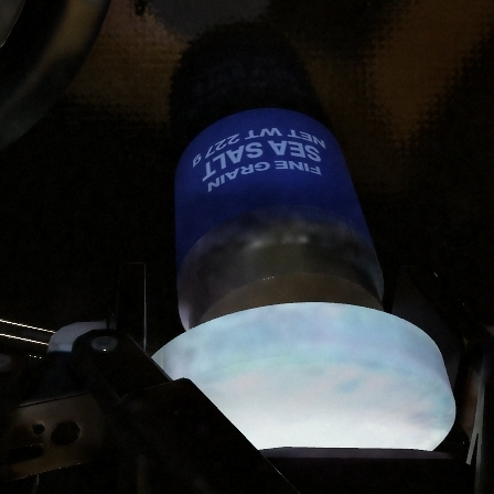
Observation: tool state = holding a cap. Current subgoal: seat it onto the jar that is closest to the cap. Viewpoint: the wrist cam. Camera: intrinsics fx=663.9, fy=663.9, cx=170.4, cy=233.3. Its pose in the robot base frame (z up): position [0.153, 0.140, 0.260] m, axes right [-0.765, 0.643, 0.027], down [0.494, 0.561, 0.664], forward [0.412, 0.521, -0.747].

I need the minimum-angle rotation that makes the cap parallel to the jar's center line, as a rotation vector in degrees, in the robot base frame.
[5, -5, 0]

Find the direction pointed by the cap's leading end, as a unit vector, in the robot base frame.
[-0.08, -0.09, -0.99]

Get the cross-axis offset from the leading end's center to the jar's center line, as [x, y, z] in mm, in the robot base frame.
[13.2, 32.4, 0.0]

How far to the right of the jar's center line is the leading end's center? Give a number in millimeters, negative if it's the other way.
-2.8

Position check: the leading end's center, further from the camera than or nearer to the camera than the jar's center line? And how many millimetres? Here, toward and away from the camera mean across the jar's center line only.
nearer, 34.8 mm

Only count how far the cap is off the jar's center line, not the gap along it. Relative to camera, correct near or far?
Far

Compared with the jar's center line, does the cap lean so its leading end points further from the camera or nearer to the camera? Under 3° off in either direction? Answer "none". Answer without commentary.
nearer

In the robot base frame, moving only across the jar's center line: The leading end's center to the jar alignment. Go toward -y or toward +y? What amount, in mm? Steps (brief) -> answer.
Move to the right ≈ 2.8 mm, along [-0.89, 0.45, 0.00]
Move further from the camera ≈ 34.8 mm, along [0.45, 0.89, 0.00]
y: 2.8 × 0.45 + 34.8 × 0.89 = 32.2 mm
Answer: +y, 32.2 mm

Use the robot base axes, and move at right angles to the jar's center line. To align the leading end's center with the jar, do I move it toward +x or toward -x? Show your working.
Move to the right ≈ 2.8 mm, along [-0.89, 0.45, 0.00]
Move further from the camera ≈ 34.8 mm, along [0.45, 0.89, 0.00]
x: 2.8 × -0.89 + 34.8 × 0.45 = 13.2 mm
Answer: +x

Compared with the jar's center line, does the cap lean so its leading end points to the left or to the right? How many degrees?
right, 2°

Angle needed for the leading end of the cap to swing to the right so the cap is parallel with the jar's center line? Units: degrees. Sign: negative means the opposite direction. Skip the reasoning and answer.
-2

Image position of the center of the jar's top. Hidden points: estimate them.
(288, 343)

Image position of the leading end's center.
(285, 389)

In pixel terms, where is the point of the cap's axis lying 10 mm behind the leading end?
(292, 432)

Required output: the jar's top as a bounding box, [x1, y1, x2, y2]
[190, 274, 387, 400]

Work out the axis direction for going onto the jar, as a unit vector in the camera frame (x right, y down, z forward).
[-0.03, -0.66, 0.75]

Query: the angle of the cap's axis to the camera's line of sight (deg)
62°

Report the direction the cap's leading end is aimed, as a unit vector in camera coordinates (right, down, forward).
[-0.02, -0.75, 0.66]

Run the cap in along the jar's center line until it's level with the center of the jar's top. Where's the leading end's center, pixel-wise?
(262, 263)

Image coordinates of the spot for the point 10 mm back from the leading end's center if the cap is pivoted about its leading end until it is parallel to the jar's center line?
(293, 429)

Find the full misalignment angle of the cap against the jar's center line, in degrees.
7°
